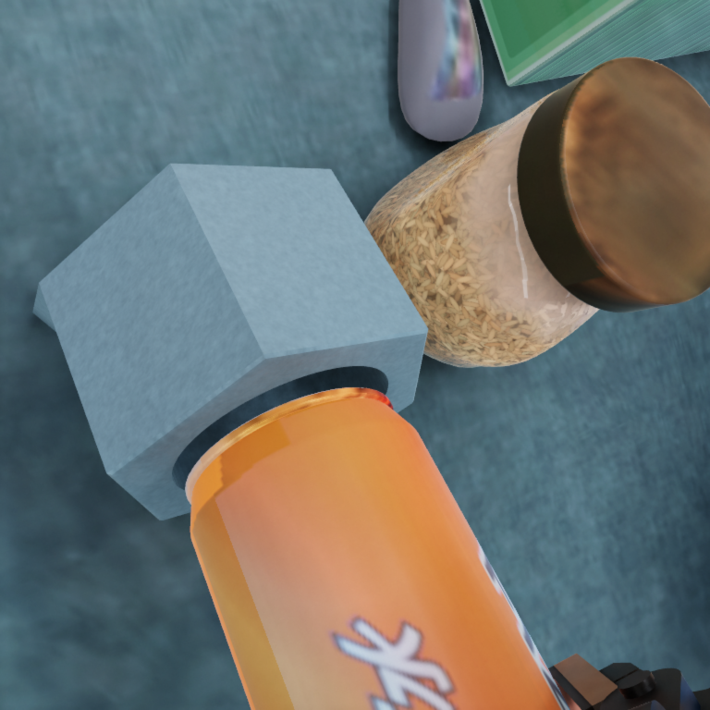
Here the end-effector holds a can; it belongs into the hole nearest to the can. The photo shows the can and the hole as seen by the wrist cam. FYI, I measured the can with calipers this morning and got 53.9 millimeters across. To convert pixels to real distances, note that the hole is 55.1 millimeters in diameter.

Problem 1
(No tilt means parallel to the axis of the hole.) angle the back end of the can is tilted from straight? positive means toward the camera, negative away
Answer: +4°
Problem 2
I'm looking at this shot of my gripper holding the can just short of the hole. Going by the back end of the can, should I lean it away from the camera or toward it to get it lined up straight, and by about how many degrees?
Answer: Away from the camera, 4°
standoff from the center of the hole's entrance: 6.4 mm
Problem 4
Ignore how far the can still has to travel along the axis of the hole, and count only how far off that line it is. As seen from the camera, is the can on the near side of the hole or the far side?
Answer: near
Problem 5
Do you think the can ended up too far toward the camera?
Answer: Yes
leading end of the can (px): [292, 451]
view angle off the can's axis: 68 degrees
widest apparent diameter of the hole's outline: 238 px
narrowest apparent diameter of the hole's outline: 80 px
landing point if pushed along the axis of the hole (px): [280, 427]
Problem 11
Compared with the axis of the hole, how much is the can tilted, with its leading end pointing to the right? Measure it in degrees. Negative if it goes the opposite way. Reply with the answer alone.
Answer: 1
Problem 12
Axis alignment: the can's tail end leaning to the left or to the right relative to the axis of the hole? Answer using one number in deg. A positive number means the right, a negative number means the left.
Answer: -1
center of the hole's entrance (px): [285, 433]
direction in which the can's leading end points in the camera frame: [-0.42, -0.79, 0.45]
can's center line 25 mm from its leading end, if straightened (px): [340, 552]
